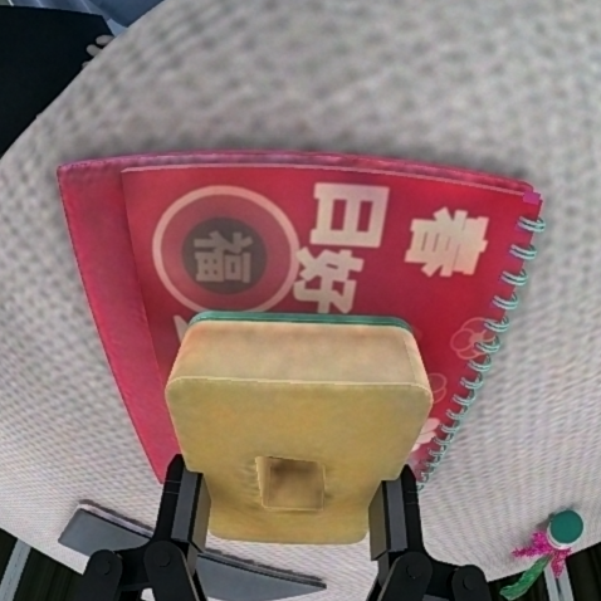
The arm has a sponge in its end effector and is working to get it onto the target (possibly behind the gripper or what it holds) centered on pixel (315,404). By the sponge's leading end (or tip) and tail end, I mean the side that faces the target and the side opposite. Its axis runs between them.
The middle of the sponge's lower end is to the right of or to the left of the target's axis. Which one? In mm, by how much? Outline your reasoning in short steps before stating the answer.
Leading end at (292, 428), target at (315, 404)
Gap along the axis ≈ 22.5 mm
Pushed straight on, it lands at (295, 386)
Its miss has a component of 20.4 px to the left
Scale that way ≈ 2.28 px/mm
Offset = 20.4 / 2.28 = 8.9 mm
=> 8.9 mm left
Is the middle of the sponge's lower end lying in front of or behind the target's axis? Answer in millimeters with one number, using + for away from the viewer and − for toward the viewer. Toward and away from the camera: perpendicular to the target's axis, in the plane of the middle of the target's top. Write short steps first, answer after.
Leading end at (292, 428), target at (315, 404)
Gap along the axis ≈ 22.5 mm
Pushed straight on, it lands at (295, 386)
Its miss has a component of 17.2 px toward the viewer
Scale that way ≈ 1.51 px/mm
Offset = 17.2 / 1.51 = 11.4 mm
=> -11.4
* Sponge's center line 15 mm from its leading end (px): (291, 461)
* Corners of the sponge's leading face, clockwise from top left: (180, 307), (417, 317), (357, 494), (219, 488)
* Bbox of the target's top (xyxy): [110, 168, 545, 505]
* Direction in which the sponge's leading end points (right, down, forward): [0.04, -0.62, 0.78]
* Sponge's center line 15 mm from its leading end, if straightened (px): (290, 461)
